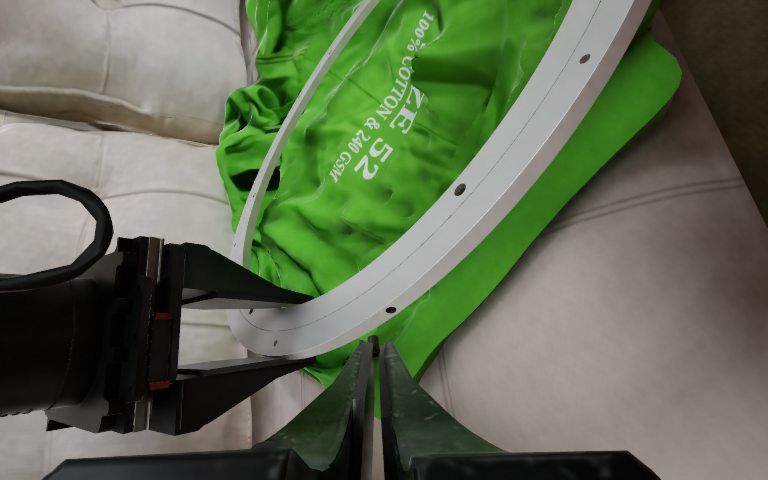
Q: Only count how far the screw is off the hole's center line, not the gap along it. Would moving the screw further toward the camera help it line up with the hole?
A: No

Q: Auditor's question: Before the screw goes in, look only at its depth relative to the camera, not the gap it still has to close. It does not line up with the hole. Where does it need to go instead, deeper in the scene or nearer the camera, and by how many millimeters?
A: Deeper in the scene, 2.5 mm

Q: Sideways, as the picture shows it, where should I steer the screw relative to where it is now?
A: Further right

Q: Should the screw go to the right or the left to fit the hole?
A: It should go to the right.
